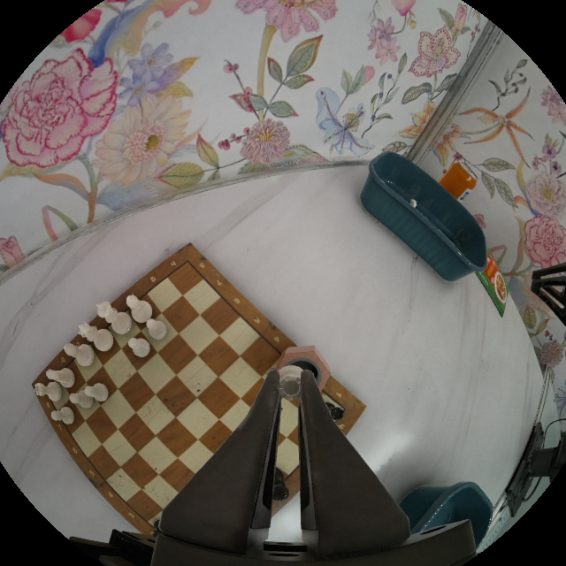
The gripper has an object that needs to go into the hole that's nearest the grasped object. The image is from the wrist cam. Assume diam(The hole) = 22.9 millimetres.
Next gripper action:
Tilt the object's rear end 3° left and 16° farther from the camera, pivoting on its leading end. Shift the object 5 mm right and 8 mm farther from the camera. Then guide it straight in.

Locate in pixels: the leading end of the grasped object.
(291, 381)

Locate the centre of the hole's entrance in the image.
(301, 376)

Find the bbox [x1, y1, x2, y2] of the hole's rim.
[285, 360, 318, 391]

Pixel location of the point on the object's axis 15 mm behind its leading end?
(291, 385)

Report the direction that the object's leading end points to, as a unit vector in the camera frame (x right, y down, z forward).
[0.03, 0.32, 0.95]

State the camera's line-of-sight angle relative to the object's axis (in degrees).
6

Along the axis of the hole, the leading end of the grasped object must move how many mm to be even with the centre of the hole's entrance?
36 mm

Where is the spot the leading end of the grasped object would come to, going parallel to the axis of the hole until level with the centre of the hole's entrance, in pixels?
(296, 363)
